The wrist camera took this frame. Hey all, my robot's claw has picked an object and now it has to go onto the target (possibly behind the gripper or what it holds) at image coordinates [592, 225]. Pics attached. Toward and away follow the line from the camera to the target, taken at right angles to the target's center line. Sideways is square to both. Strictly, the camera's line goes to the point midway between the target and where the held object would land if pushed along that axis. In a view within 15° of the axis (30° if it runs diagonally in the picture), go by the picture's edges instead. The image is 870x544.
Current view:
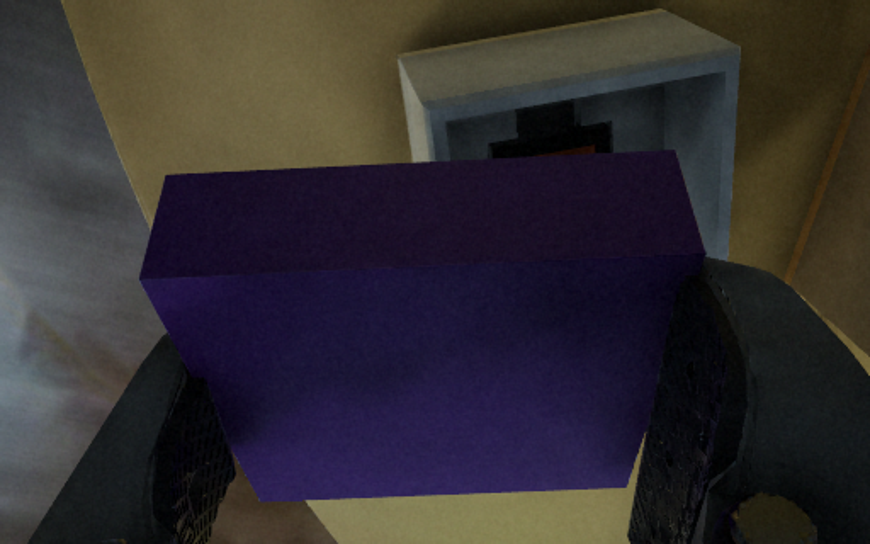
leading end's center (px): (431, 309)
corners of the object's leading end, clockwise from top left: (164, 173), (676, 147), (611, 401), (269, 416)
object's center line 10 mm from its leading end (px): (432, 362)
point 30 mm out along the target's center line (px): (655, 306)
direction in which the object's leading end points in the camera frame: [-0.02, -0.79, 0.62]
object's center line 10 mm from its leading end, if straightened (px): (442, 343)
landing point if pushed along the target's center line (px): (411, 246)
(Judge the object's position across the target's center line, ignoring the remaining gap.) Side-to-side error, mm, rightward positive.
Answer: -31.5 mm
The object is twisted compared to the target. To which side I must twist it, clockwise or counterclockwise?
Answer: Counterclockwise
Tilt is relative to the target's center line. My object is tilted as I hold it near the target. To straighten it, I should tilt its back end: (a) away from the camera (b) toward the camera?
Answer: b
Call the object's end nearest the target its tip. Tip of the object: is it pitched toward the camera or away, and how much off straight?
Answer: Toward, 17°
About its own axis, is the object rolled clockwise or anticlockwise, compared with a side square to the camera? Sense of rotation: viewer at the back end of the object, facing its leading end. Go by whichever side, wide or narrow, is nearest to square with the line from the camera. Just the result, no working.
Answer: anticlockwise
